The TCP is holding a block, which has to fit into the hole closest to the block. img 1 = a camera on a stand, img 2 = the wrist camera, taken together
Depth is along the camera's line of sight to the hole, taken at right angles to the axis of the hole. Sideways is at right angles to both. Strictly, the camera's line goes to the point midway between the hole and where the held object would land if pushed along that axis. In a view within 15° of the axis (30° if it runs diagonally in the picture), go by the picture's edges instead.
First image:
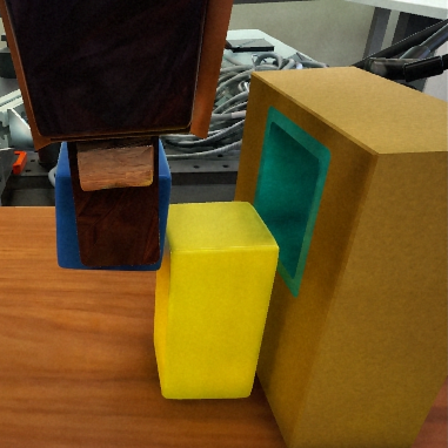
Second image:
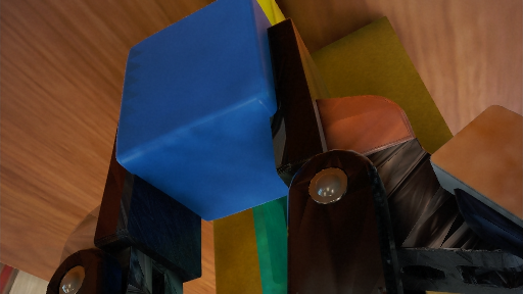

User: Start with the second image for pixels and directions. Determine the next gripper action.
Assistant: Swing the block's tail end 4° to the far side, pivoting on its leading end. Twist it 2° counterclockwise, as seen from its tail end. Then slide it straight in.
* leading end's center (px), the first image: (161, 202)
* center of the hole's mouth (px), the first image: (282, 196)
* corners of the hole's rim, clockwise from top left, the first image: (271, 119), (321, 161), (293, 281), (254, 221)
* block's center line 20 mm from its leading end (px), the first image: (94, 200)
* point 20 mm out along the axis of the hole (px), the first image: (212, 199)
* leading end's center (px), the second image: (257, 148)
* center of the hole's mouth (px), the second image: (317, 209)
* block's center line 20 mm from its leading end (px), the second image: (211, 100)
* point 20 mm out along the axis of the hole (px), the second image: (287, 177)
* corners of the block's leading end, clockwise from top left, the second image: (202, 121), (304, 77), (329, 183), (206, 226)
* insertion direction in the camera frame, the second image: [0.49, 0.52, 0.70]
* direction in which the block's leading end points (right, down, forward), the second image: [0.45, 0.49, 0.74]
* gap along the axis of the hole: 35.1 mm
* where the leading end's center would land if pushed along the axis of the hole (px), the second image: (315, 210)
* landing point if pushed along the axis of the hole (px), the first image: (282, 197)
